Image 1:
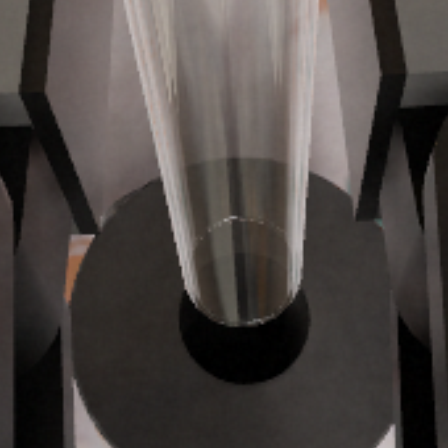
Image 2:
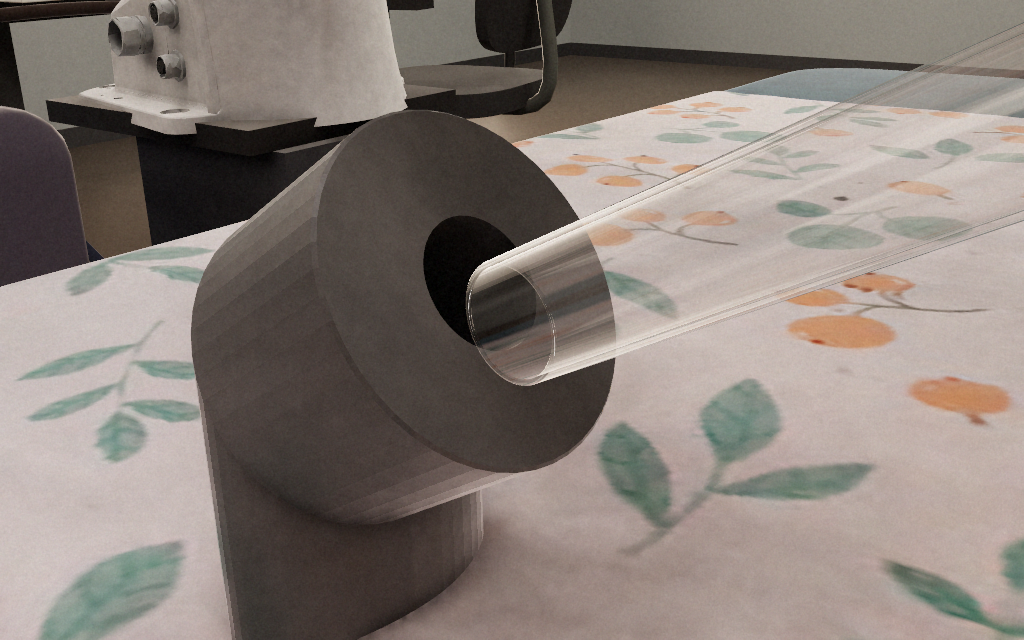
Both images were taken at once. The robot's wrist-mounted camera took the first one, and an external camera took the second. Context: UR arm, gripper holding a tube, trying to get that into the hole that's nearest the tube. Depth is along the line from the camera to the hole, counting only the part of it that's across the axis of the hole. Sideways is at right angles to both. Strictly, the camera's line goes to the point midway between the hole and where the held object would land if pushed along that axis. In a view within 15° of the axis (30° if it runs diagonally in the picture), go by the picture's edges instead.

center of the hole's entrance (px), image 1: (244, 316)
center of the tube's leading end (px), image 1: (242, 270)
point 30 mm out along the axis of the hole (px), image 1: (258, 260)
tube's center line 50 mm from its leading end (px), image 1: (231, 120)
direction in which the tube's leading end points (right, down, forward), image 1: [0.02, 0.54, 0.84]
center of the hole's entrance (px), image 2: (482, 282)
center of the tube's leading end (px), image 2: (511, 322)
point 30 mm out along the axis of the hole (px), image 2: (626, 199)
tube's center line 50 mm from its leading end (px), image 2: (817, 202)
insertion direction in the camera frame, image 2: [-0.65, 0.33, 0.69]
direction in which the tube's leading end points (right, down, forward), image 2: [-0.73, 0.29, 0.62]
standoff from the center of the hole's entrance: 1.6 mm
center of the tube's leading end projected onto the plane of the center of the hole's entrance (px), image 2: (504, 325)
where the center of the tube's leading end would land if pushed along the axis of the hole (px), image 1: (241, 272)

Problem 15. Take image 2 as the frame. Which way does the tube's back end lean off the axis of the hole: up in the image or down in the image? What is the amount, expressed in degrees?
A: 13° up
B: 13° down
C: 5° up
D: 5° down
D

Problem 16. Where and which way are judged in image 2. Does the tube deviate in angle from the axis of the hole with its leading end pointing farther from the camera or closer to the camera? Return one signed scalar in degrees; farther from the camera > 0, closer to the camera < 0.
-5

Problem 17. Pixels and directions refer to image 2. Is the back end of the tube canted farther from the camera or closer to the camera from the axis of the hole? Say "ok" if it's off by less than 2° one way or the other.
farther

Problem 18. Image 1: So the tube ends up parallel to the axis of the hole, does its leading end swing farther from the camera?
yes

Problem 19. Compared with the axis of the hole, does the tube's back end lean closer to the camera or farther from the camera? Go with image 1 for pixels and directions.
farther
